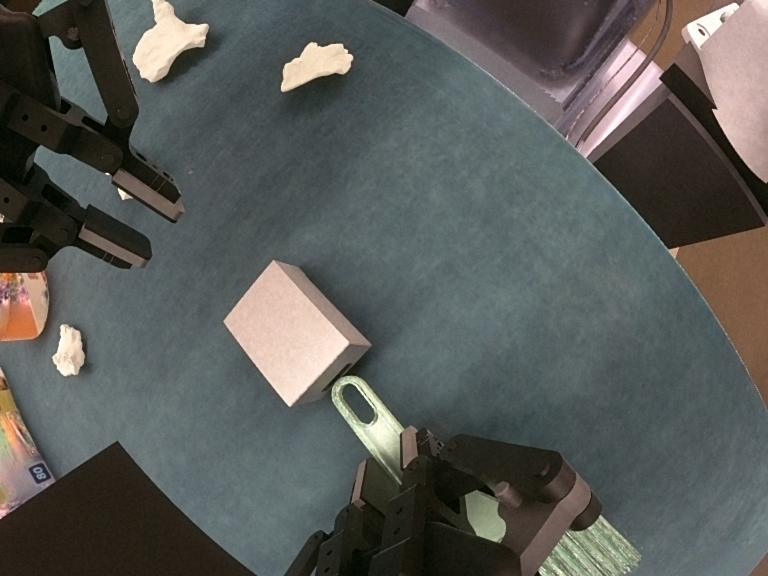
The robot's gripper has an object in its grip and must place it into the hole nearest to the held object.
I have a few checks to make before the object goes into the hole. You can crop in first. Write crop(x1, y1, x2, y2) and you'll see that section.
crop(300, 330, 430, 460)
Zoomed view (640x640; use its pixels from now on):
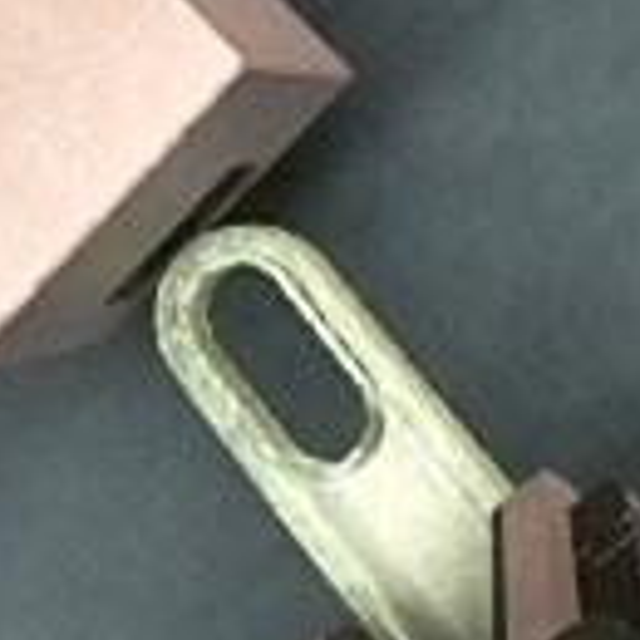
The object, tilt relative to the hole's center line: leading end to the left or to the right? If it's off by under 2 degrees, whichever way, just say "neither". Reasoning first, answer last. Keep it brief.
Leading end at [195, 245]
30 mm back along its center line: [360, 460]
If it were straight, that would be at [382, 443]
The difference has a component of 27.2 px to the left
At about 9.24 px/mm, that's 27.2 / 9.24 = 2.9 mm
Its rear end leans asin(2.9 / 30) = 6° that way, so its leading end points to the right
So: right
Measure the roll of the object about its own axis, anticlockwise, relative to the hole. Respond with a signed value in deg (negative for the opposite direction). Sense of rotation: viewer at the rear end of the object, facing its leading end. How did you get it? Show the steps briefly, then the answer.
Across its leading end, its midline runs from [161, 274] to [228, 216]
Matched to the hole, that would run from [161, 274] to [228, 216]
So it's rolled about 0°
So: 0
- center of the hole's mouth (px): [180, 234]
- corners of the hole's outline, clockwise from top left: [234, 164], [259, 163], [129, 299], [100, 306]
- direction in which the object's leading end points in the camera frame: [-0.62, -0.71, 0.34]
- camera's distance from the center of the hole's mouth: 19.8 cm
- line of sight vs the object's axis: 77 degrees
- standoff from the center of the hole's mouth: 1.4 mm
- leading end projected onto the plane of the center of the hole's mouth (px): [186, 236]
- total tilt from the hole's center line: 6 degrees
